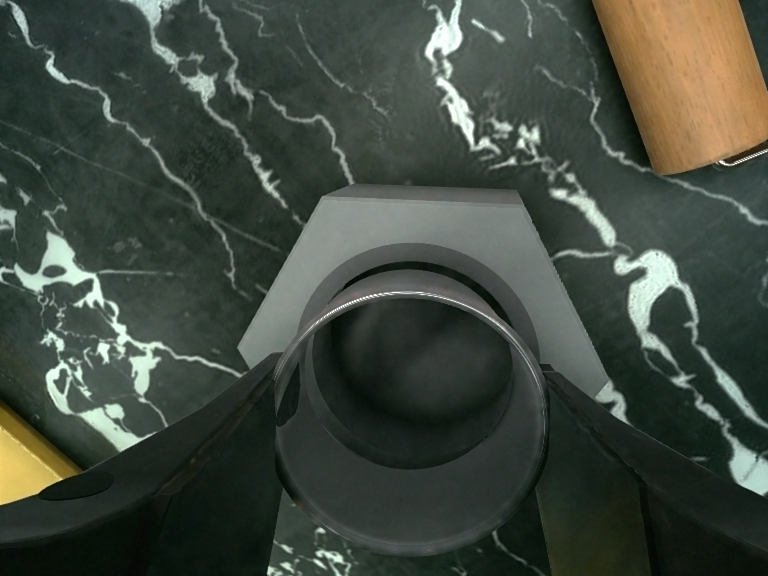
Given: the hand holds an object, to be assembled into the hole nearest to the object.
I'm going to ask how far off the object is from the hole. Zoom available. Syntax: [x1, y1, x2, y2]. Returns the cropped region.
[160, 150, 500, 490]
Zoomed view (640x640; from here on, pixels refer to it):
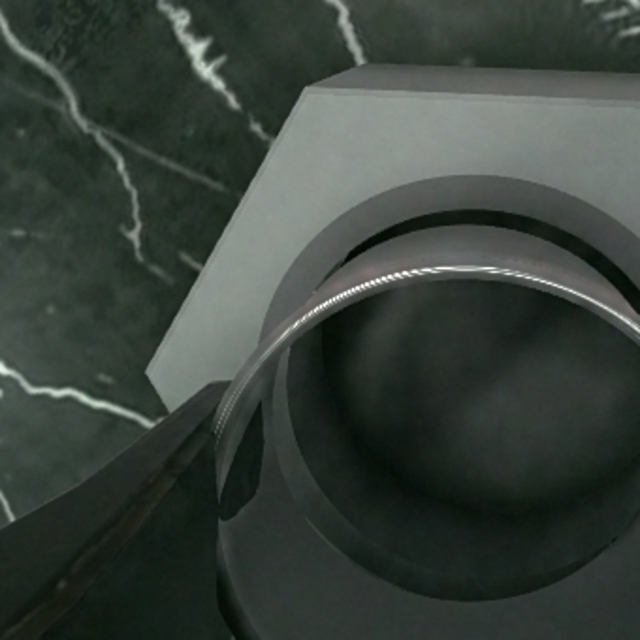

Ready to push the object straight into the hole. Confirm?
No. Swing the object's rear end 6° left and 6° away from the camera, pivoting on its leading end. Then guide it straight in.

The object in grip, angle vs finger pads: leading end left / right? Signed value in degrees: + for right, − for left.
0
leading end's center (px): (466, 421)
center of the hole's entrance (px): (477, 402)
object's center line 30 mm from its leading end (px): (465, 507)
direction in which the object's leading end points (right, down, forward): [0.05, -0.19, 0.98]
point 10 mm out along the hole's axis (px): (468, 429)
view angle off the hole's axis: 24°
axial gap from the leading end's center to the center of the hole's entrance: 7.9 mm
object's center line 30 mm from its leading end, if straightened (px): (432, 523)
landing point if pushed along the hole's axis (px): (473, 400)
